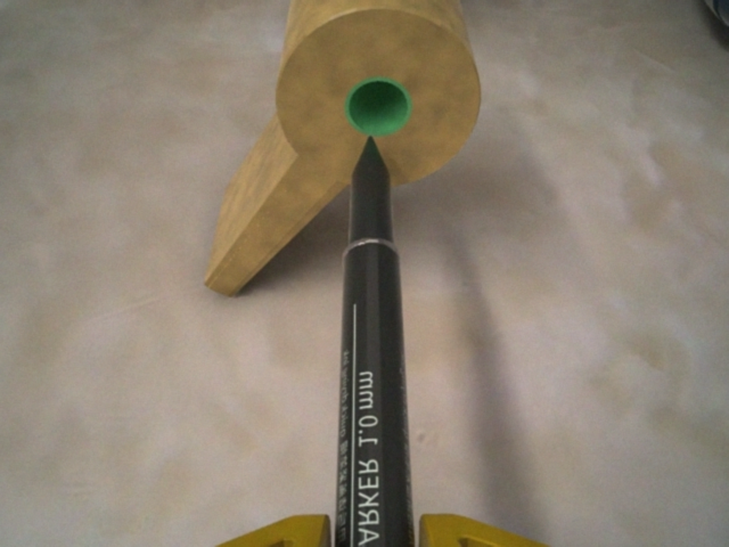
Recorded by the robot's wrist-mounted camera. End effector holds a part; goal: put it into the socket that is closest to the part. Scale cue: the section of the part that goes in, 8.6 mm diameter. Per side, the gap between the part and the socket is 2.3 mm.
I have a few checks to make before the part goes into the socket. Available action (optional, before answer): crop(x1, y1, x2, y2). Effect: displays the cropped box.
crop(250, 40, 460, 250)
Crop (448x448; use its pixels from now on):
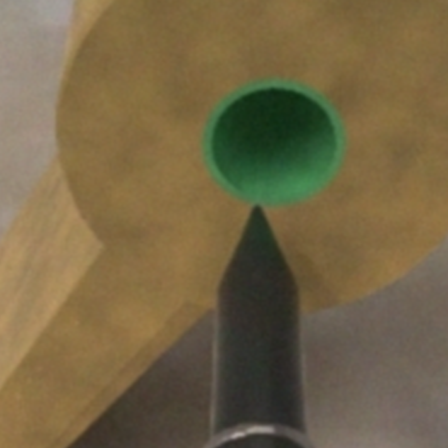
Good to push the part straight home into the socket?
Not yet. Move the part 2.0 mm right and 5.5 mm to the near side. Then push it straight in.
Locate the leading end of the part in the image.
(257, 205)
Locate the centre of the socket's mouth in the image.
(273, 145)
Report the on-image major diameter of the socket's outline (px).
126
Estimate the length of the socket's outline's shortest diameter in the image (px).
110
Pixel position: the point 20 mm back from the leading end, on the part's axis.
(258, 322)
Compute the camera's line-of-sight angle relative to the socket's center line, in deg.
31
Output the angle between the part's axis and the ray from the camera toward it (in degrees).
34
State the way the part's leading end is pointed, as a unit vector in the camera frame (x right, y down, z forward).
[0.00, -0.71, 0.70]
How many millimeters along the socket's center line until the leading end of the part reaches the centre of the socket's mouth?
2.8 mm
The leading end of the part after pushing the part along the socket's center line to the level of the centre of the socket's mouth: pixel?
(256, 190)
